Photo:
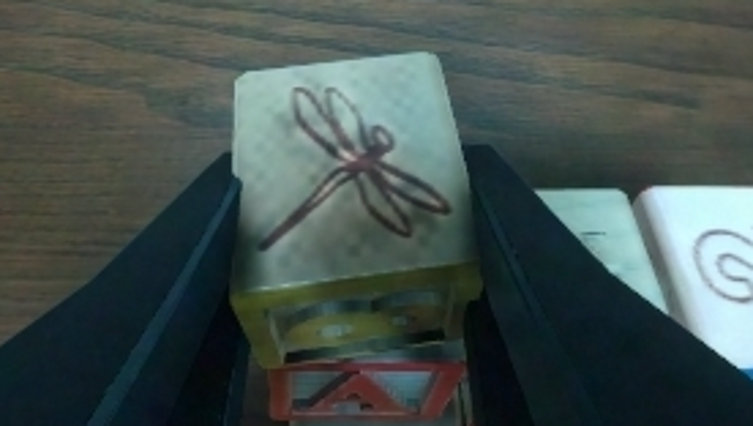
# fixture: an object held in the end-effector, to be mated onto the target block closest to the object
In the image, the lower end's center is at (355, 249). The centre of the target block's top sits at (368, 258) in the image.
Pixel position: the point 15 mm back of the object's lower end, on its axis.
(352, 206)
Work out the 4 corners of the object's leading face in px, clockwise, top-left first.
(261, 173), (428, 151), (467, 340), (263, 372)
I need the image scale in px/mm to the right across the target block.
6.2
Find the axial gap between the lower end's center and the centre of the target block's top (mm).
3.2
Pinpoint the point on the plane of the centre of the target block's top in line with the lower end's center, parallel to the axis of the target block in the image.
(353, 258)
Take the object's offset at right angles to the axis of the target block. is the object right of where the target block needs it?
no
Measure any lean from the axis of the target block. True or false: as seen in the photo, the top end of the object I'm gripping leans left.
True
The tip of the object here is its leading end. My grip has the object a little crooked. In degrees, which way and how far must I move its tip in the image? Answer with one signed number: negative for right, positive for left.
5.6°
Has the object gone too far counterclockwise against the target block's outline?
Yes
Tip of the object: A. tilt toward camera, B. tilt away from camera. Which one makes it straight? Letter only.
A
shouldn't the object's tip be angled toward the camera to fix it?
yes
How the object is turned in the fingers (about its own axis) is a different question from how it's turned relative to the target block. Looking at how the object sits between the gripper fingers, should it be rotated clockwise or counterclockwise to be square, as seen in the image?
Clockwise
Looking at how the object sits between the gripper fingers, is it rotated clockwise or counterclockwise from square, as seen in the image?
Counterclockwise
